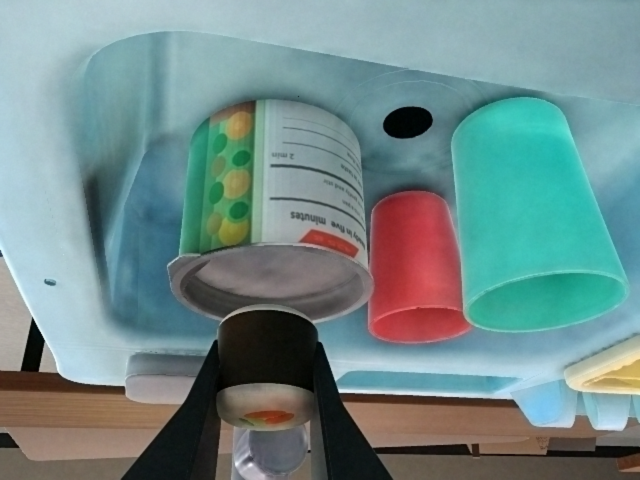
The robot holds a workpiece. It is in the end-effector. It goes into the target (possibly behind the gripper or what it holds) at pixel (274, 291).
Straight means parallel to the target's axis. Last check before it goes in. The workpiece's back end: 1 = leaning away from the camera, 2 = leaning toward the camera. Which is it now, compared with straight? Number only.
2

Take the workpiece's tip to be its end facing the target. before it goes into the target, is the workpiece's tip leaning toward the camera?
no

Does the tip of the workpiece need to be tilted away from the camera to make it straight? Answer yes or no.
no

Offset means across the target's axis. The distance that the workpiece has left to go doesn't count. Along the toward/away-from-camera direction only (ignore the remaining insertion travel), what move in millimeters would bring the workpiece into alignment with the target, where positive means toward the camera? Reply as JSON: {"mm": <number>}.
{"mm": 4}

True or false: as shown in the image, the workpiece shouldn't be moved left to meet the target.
True
